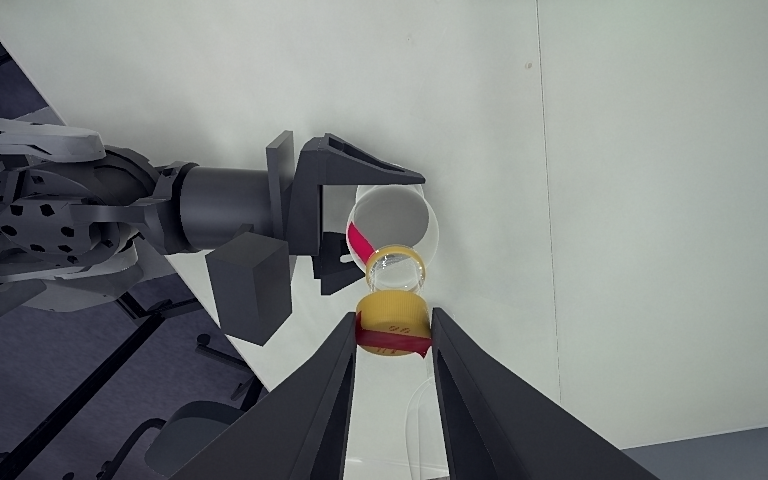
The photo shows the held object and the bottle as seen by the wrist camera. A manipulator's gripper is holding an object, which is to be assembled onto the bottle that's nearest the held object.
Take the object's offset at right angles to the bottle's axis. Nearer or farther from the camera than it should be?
nearer
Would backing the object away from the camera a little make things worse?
No
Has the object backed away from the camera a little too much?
No
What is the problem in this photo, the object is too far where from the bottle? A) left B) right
A
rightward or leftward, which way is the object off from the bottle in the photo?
leftward
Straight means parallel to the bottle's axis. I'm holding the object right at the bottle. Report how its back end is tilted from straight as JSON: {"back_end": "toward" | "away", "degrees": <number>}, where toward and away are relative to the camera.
{"back_end": "away", "degrees": 16}
